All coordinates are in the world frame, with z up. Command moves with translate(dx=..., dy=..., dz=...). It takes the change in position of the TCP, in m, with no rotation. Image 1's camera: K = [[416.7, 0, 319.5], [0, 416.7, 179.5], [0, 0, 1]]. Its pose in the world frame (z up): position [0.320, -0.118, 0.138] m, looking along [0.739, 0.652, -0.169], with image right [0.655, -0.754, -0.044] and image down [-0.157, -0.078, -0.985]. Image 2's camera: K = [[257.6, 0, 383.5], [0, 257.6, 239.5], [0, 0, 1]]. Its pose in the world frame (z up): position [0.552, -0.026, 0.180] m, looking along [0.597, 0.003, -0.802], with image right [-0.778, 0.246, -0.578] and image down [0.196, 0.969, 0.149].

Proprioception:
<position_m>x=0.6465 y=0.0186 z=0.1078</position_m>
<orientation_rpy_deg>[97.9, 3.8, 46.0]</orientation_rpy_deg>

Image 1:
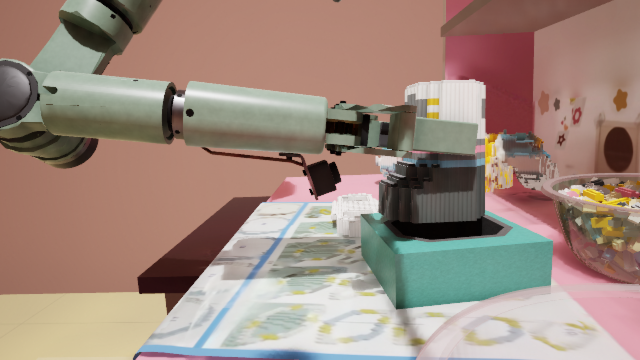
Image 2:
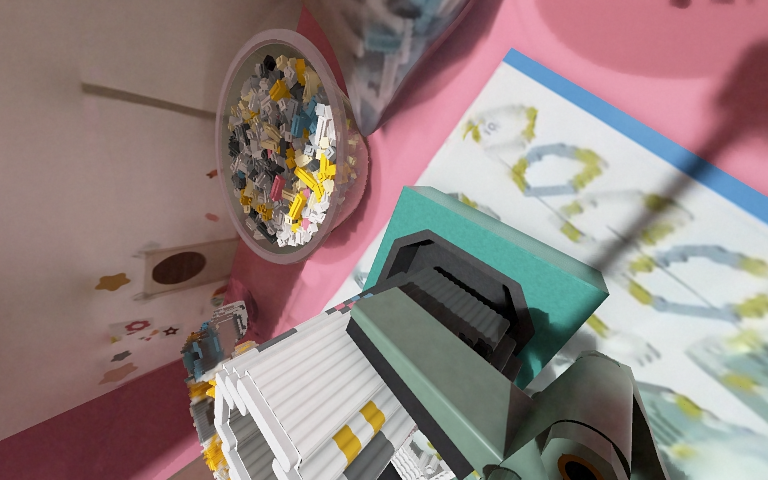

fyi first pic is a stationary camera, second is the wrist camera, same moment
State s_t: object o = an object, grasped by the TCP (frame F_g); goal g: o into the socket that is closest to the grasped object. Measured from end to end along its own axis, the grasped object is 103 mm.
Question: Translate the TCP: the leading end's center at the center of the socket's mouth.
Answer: translate(dx=0.0005, dy=-0.0133, dz=-0.0074)
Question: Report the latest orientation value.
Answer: [97.9, 3.8, 46.0]
